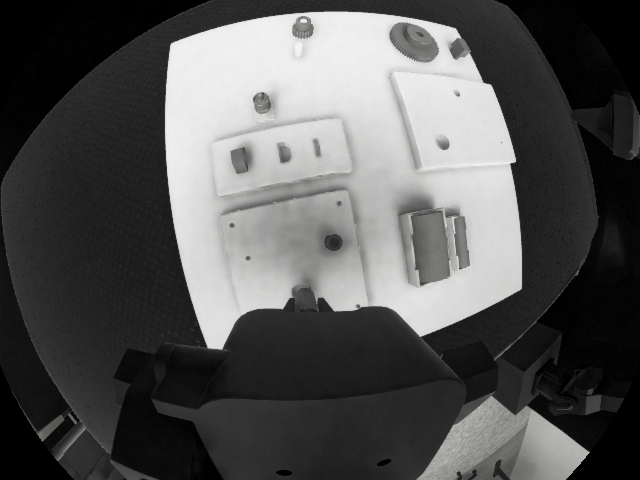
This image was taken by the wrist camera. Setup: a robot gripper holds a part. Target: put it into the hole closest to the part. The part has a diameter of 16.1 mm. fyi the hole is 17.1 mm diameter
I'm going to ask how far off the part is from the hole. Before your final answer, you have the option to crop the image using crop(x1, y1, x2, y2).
crop(240, 240, 340, 340)
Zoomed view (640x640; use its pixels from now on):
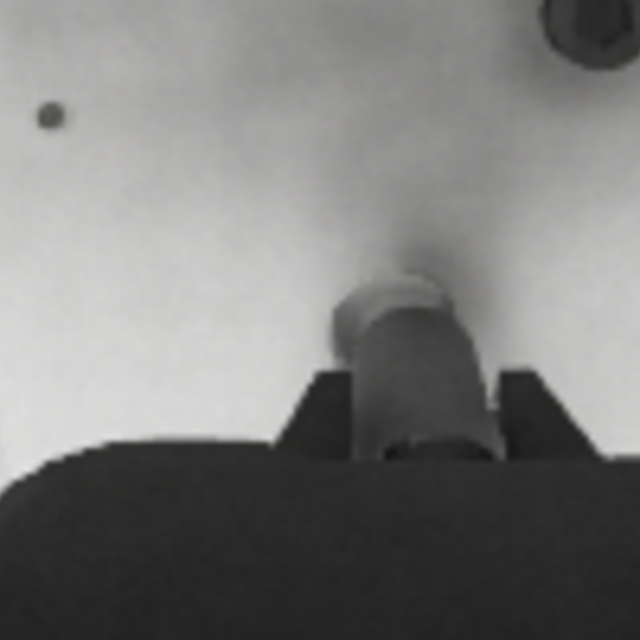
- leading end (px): (414, 364)
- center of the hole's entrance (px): (395, 337)
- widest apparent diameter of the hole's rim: 132 px
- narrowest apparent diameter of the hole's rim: 125 px
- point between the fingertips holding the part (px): (411, 403)
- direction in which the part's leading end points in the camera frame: [-0.10, -0.06, 0.99]
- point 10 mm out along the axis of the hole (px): (398, 359)
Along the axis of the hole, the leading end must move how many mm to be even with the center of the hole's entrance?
Can't tell exactly from this far: probably 0 to 18 mm. A closer look would settle it.
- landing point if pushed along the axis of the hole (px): (413, 357)
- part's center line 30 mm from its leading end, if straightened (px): (426, 443)
